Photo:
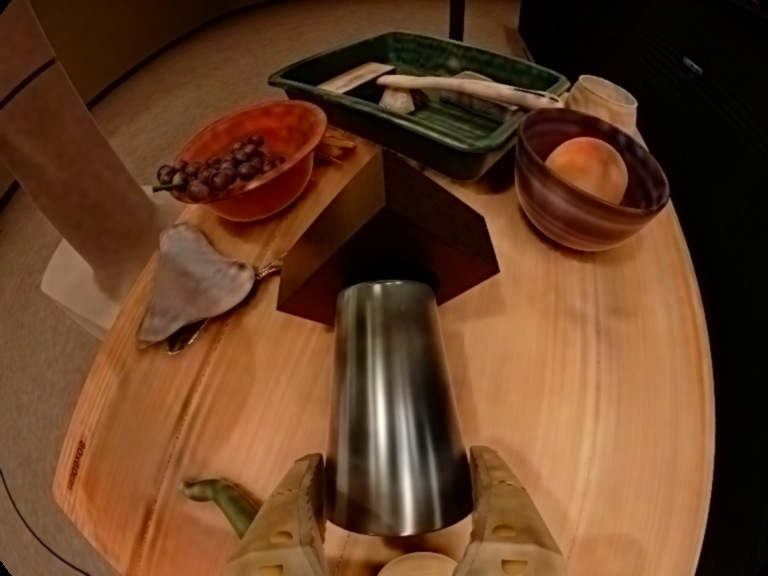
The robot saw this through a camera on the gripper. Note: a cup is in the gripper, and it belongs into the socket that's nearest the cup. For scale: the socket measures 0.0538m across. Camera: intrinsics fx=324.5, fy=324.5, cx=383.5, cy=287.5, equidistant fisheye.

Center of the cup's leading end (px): (385, 292)
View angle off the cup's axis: 75 degrees
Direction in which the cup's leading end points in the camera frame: [-0.05, -0.96, 0.27]

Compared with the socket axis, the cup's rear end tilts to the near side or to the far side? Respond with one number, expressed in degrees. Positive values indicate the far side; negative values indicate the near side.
+15

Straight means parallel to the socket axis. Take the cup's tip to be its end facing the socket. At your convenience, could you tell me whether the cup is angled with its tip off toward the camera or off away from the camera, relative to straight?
Toward
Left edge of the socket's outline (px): (341, 292)
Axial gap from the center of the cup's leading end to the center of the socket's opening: 7.1 mm

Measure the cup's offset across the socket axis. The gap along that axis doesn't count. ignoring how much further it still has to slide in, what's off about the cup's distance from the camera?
it's too close

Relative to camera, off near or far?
Near
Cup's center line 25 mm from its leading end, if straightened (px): (387, 338)
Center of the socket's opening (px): (390, 289)
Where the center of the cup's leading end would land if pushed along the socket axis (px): (384, 280)
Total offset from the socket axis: 10.4 mm
